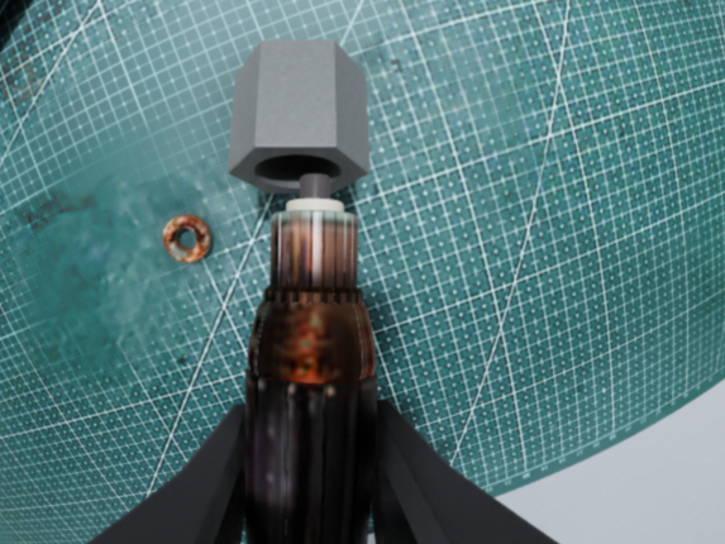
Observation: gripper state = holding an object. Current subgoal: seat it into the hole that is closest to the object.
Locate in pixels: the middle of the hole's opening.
(298, 173)
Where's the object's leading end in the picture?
(315, 176)
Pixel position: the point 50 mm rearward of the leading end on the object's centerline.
(311, 399)
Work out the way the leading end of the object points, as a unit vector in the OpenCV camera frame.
[0.02, -1.00, 0.03]
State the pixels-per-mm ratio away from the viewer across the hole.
1.6
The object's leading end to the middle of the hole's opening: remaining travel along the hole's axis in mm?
2.5 mm
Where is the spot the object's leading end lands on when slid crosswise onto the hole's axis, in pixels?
(298, 182)
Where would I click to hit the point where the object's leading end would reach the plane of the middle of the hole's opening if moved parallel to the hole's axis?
(315, 165)
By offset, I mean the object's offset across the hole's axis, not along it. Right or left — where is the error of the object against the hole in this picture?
Right
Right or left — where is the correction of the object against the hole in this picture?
Left
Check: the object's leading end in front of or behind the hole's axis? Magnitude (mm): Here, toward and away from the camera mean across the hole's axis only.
in front, 4.4 mm
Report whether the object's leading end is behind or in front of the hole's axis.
in front
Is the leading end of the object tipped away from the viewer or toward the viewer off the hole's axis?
toward
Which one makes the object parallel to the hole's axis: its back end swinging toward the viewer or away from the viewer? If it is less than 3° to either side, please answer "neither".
toward
